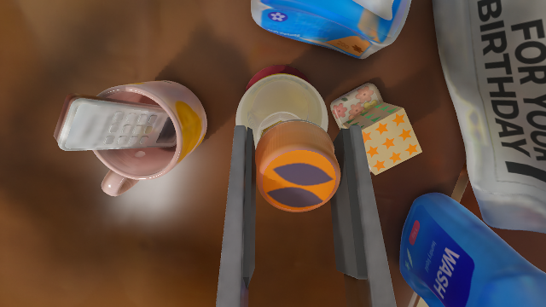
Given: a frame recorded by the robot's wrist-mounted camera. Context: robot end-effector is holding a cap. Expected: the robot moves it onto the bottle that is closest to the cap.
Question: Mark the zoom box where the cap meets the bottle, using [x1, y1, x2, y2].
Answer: [220, 110, 340, 230]
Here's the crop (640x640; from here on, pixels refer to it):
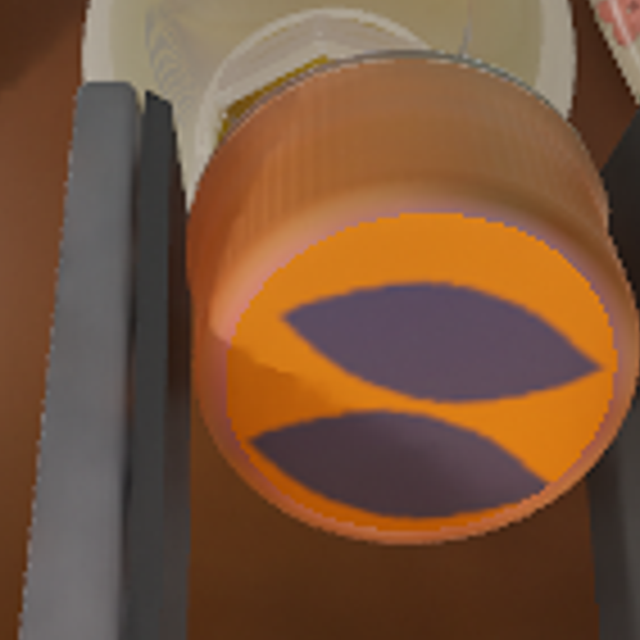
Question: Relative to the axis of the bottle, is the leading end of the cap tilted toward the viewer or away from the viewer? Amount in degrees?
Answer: 12 deg toward
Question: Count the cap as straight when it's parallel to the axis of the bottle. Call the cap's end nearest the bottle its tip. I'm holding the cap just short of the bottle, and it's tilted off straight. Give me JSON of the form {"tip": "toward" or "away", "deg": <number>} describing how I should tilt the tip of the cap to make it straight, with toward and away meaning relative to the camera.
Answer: {"tip": "away", "deg": 12}
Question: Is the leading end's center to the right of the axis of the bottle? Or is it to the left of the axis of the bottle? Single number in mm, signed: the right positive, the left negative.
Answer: 4.6
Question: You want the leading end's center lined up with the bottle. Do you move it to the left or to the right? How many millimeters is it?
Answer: 4.6 mm left
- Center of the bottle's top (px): (334, 189)
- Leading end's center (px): (394, 239)
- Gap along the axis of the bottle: 16.6 mm
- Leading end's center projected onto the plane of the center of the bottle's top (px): (384, 183)
